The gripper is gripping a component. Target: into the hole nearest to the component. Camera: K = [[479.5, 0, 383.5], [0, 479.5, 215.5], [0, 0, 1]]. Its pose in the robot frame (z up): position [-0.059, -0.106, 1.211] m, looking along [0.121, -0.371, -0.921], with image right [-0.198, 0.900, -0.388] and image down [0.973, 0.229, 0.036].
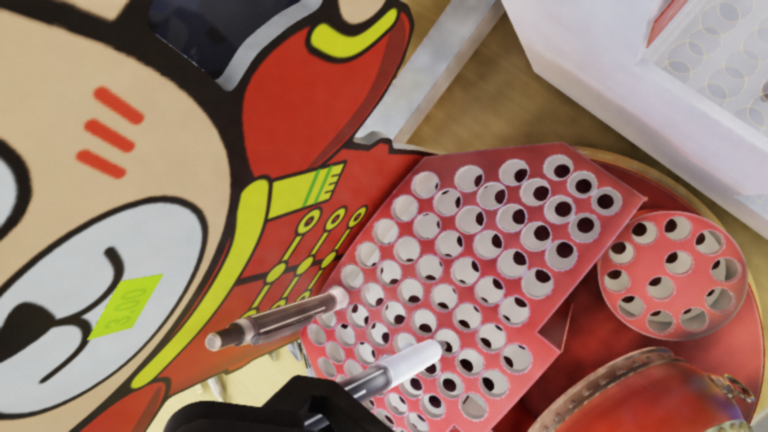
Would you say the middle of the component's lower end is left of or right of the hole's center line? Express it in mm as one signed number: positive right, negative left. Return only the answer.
0.0
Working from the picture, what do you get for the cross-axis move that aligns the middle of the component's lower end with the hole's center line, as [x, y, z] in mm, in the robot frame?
[0.2, 0.1, 0.0]
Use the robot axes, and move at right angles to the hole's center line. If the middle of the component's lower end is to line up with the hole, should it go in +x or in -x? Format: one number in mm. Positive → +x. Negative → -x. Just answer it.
0.2
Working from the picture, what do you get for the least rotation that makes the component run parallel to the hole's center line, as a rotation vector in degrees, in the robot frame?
[-9, 0, 0]
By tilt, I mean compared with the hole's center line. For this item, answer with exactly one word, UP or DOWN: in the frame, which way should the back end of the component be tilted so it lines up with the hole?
DOWN
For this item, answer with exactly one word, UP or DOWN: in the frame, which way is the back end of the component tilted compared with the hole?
UP
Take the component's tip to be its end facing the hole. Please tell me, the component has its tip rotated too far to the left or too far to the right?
Too far to the right.
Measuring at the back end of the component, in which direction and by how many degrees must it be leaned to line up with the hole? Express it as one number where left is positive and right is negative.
-9°
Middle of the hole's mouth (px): [446, 341]
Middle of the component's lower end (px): [443, 344]
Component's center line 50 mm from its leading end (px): [390, 372]
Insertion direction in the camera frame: [0.39, -0.04, 0.92]
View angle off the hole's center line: 23°
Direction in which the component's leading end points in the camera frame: [0.52, 0.01, 0.85]
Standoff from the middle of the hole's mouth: 4.4 mm
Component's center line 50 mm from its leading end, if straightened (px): [408, 380]
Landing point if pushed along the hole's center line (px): [446, 341]
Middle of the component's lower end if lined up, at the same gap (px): [443, 344]
